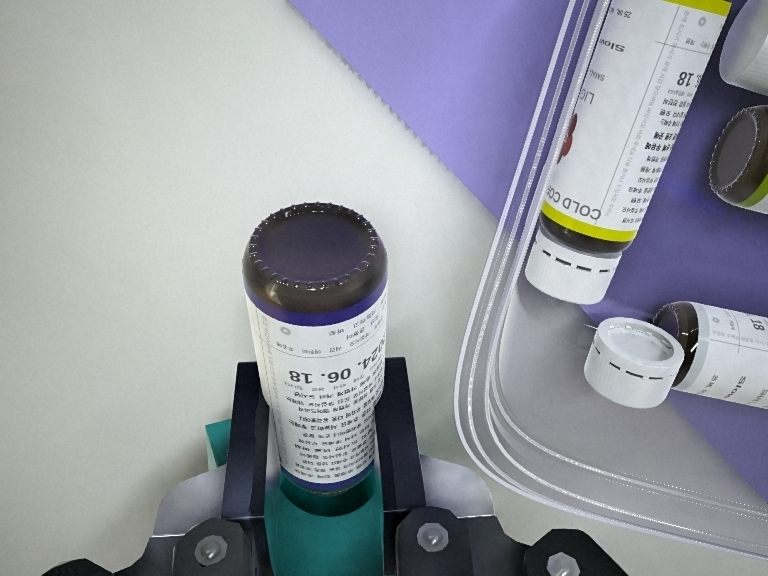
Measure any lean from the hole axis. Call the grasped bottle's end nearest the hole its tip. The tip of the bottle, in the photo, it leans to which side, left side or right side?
right
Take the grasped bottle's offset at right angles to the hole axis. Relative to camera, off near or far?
Near
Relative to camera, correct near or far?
Far
